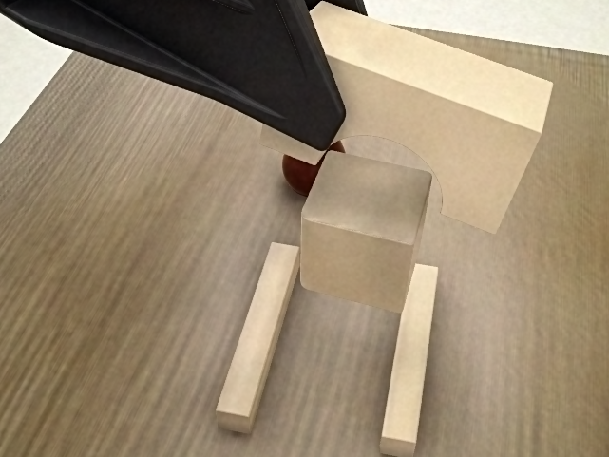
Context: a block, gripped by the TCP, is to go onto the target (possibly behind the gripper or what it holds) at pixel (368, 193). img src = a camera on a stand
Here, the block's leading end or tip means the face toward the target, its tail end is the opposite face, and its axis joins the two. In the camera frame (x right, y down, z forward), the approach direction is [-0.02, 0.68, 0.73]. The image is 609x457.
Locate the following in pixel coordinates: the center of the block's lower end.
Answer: (389, 162)

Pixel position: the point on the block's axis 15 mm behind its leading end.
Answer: (405, 111)

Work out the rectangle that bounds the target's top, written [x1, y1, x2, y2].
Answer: [297, 148, 435, 244]

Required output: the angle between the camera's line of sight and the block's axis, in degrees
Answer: 59.5

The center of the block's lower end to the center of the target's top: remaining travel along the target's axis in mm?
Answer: 11 mm

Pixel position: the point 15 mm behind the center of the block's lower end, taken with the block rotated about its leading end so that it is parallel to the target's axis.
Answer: (394, 116)

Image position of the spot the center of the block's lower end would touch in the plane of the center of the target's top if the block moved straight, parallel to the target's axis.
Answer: (385, 191)

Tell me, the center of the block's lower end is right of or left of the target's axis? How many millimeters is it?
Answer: 5 mm right

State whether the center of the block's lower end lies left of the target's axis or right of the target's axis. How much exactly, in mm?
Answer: 5 mm right

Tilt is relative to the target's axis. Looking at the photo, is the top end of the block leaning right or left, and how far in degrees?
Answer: Right, 10.2°

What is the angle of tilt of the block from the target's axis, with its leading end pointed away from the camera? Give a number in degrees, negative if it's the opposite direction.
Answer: -10.6

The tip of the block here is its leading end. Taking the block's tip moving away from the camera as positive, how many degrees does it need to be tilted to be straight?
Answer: 10.6°

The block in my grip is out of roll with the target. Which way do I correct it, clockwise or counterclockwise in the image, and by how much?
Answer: Counterclockwise, by 3.4°.

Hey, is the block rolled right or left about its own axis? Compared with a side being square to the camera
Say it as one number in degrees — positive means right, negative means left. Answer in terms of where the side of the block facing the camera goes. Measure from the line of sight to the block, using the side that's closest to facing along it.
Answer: -5.5

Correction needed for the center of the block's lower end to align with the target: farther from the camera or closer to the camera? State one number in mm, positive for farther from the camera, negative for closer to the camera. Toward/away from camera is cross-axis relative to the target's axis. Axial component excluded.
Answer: -1

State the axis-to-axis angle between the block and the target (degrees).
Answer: 14.6
